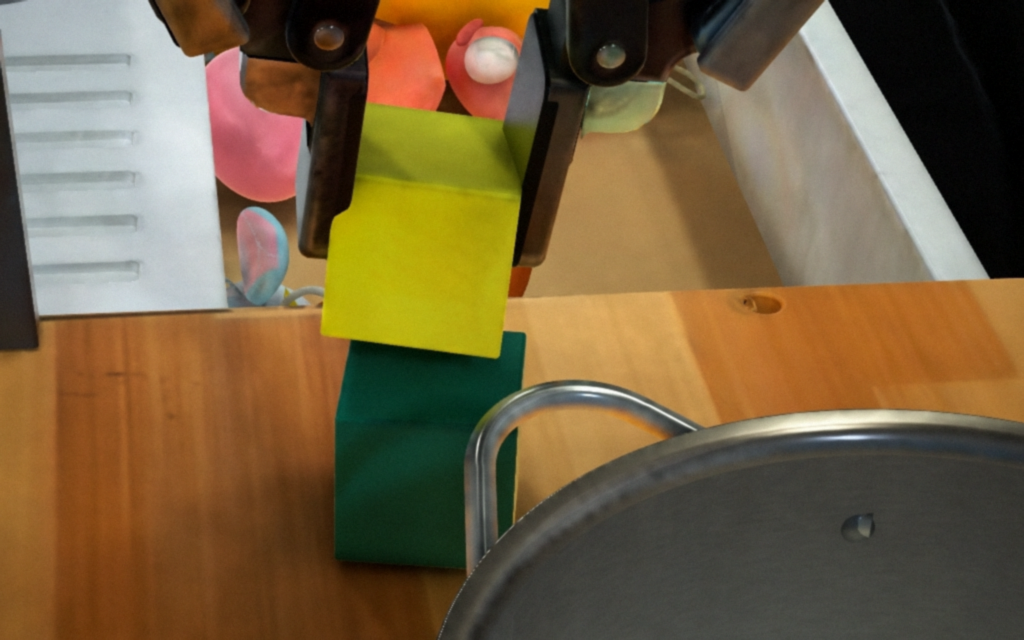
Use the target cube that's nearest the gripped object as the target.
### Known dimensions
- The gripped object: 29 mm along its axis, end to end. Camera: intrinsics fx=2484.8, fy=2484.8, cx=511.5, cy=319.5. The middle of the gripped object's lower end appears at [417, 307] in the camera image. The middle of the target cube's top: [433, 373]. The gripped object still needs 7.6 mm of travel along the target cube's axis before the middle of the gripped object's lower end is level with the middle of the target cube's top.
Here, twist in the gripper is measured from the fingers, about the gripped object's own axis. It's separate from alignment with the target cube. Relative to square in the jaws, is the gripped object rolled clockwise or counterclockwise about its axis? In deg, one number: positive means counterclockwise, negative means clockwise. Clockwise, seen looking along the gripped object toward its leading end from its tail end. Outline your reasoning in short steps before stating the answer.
Across its leading end, its midline runs from [330, 295] to [504, 318]
Square in the fingers, that would run from [330, 303] to [503, 310]
So it's rolled about 11° clockwise
=> -11

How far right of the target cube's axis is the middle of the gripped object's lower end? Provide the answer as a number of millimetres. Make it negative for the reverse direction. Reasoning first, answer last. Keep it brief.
Leading end at [417, 307], target cube at [433, 373]
Gap along the axis ≈ 7.6 mm
Pushed straight on, it lands at [416, 345]
Its miss has a component of 17.7 px left
Scale that way ≈ 6.05 px/mm
Offset = 17.7 / 6.05 = 2.9 mm
=> -2.9

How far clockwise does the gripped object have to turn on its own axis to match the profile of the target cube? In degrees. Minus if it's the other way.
-1

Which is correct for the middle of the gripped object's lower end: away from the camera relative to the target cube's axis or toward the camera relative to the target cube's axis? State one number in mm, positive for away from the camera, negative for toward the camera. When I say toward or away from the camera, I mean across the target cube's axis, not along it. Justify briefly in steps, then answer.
Leading end at [417, 307], target cube at [433, 373]
Gap along the axis ≈ 7.6 mm
Pushed straight on, it lands at [416, 345]
Its miss has a component of 27.1 px away from the camera
Scale that way ≈ 3.35 px/mm
Offset = 27.1 / 3.35 = 8.1 mm
=> +8.1

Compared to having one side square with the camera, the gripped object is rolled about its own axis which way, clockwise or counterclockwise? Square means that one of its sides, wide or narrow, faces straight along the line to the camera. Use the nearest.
clockwise

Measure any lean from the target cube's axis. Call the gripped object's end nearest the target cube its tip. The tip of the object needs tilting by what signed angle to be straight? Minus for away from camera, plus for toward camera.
-4°

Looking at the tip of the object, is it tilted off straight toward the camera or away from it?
Toward

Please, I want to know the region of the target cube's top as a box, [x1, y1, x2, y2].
[333, 318, 527, 430]

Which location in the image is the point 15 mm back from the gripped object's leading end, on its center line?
[426, 226]

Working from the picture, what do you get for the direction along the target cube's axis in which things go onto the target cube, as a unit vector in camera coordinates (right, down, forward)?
[-0.04, 0.84, 0.54]

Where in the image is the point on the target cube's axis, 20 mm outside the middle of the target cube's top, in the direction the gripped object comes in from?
[436, 269]

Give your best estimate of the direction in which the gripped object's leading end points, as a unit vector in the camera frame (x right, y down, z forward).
[-0.12, 0.87, 0.47]

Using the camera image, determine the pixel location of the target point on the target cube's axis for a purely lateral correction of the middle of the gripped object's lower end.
[434, 334]

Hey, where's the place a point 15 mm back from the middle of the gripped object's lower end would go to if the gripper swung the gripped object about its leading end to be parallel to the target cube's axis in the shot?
[419, 228]

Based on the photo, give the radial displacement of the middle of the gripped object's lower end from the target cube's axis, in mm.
8.6
